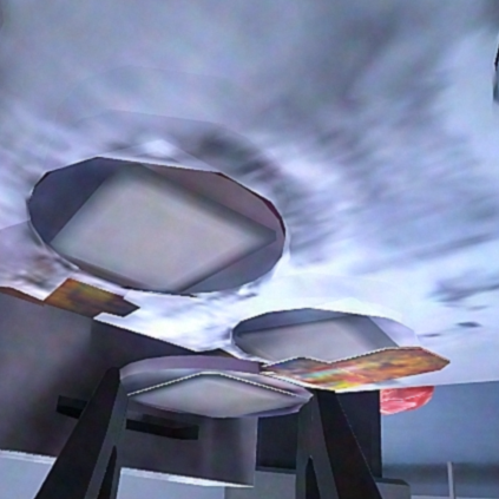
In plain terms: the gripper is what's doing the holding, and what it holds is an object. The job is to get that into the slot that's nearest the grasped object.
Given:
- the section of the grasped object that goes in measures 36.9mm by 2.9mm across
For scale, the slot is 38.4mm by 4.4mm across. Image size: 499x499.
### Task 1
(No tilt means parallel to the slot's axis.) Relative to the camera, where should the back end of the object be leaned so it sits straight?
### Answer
Away from the camera
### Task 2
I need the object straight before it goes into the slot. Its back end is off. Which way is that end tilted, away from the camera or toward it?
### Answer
Toward the camera.
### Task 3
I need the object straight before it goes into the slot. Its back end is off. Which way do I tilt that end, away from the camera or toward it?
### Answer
Away from the camera.
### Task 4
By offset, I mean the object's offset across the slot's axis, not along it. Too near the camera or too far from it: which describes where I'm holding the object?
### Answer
Too far from it.
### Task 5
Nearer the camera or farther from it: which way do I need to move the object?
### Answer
Nearer the camera.
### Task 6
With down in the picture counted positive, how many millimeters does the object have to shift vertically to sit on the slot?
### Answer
2.6 mm
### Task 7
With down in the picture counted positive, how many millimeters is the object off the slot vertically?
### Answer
-2.6 mm
